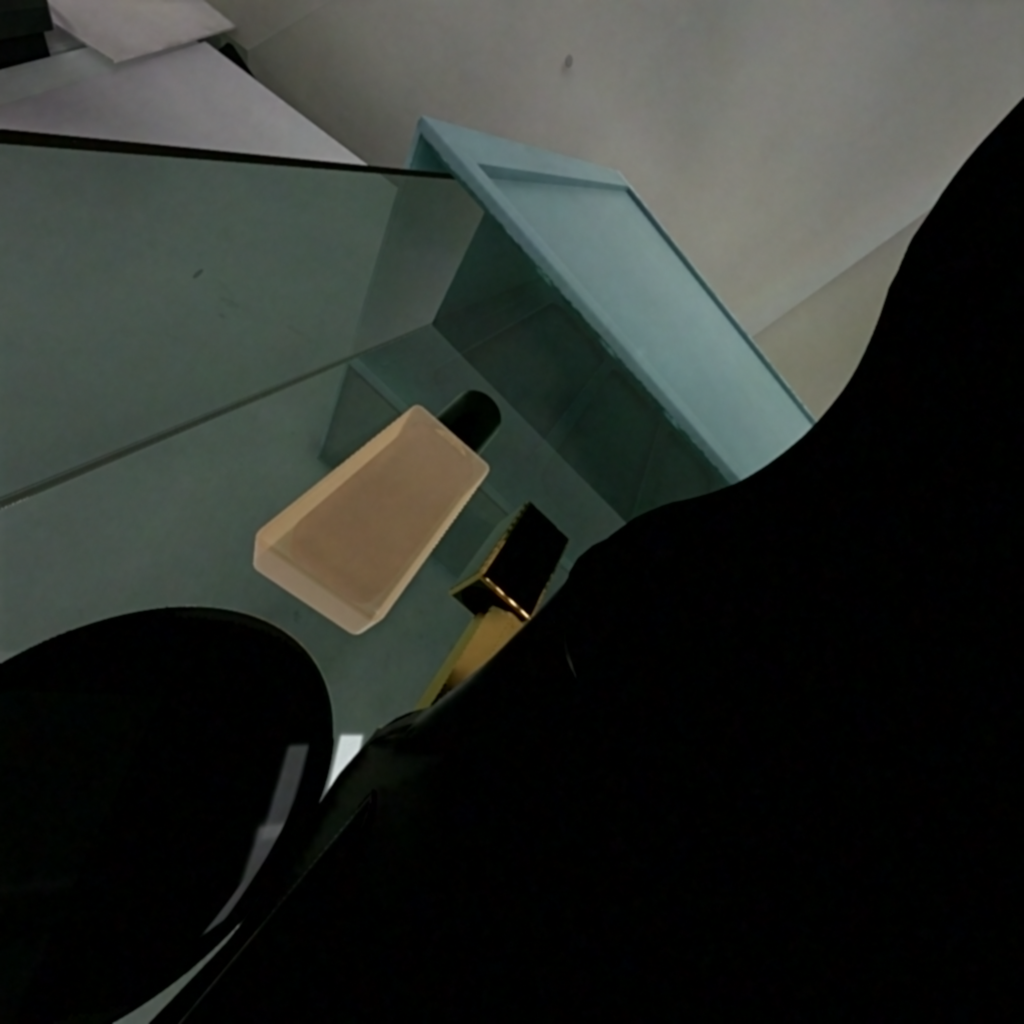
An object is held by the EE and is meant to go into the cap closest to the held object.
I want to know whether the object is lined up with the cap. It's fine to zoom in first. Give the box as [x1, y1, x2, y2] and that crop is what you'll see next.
[430, 540, 580, 690]
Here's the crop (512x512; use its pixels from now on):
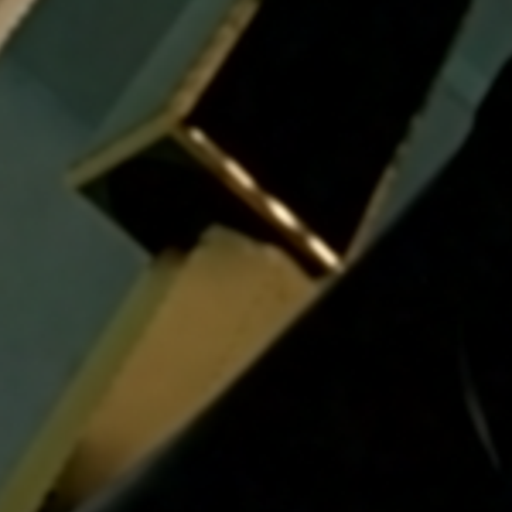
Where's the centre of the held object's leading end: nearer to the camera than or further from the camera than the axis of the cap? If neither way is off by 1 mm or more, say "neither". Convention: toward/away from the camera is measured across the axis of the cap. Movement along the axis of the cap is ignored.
nearer
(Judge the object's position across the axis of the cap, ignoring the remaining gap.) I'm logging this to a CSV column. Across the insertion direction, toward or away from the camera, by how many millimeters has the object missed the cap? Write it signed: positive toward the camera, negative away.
3.5
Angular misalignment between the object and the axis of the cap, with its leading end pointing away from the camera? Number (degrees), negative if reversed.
+2
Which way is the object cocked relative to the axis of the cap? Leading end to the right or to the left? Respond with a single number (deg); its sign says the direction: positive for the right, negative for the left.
+1
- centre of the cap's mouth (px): x=195, y=229
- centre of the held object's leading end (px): x=248, y=291
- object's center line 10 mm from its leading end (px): x=194, y=388
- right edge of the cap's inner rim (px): x=282, y=282
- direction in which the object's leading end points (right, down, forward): [0.43, -0.57, 0.70]
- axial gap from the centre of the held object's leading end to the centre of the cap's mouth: 4.3 mm
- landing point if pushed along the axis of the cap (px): x=269, y=252
